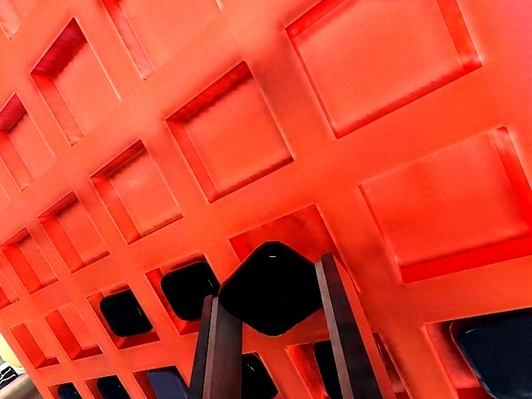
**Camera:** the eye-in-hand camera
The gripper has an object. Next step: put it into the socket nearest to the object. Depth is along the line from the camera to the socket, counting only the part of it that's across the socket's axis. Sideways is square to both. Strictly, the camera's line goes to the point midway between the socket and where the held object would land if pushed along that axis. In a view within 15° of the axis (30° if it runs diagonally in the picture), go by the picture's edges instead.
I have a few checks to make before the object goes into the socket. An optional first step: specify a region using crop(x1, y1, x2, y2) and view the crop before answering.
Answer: crop(180, 160, 390, 370)
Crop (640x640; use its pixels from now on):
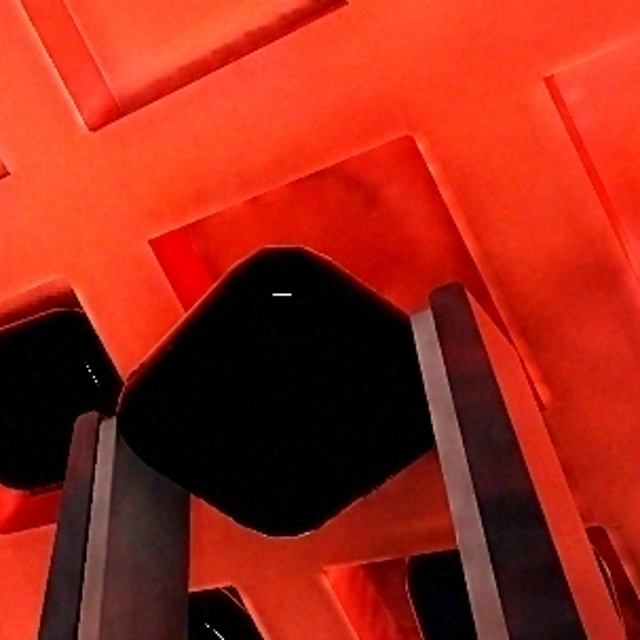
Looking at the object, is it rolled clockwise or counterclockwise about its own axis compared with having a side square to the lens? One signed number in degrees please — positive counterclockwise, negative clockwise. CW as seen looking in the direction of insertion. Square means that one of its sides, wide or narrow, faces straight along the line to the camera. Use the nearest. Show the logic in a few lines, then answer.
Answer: Across its leading end, its midline runs from [190, 308] to [380, 438]
Square to the camera, that would run from [171, 350] to [407, 400]
So it's rolled about 29° clockwise
Answer: -29
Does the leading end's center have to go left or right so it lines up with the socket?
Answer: Right
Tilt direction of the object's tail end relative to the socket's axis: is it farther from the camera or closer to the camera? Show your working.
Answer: If it were straight, the object would be seen about 38° from end-on
It's seen about 45° from end-on
Its tail end leans 45 - 38 = 7° farther from the camera, so its leading end points closer to the camera
Answer: Farther
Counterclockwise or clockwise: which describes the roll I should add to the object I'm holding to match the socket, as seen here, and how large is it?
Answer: Clockwise, 23°.
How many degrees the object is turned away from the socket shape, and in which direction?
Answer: 23° counterclockwise
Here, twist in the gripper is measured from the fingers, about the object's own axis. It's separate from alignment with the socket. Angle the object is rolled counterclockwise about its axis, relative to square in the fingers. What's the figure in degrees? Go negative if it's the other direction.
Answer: 23
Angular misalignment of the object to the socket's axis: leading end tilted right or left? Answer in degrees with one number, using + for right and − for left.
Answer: -12
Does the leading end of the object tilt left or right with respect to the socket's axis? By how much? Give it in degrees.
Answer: Left, 12 deg
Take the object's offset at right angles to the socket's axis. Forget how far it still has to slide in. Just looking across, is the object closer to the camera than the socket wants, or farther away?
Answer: closer
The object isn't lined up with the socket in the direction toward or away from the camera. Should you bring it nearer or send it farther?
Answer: Farther
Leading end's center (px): [287, 374]
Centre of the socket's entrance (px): [334, 319]
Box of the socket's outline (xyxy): [145, 130, 548, 474]
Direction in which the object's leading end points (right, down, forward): [0.16, -0.44, 0.88]
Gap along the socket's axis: 20.6 mm
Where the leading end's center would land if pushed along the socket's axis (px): [324, 303]
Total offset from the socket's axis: 3.2 mm
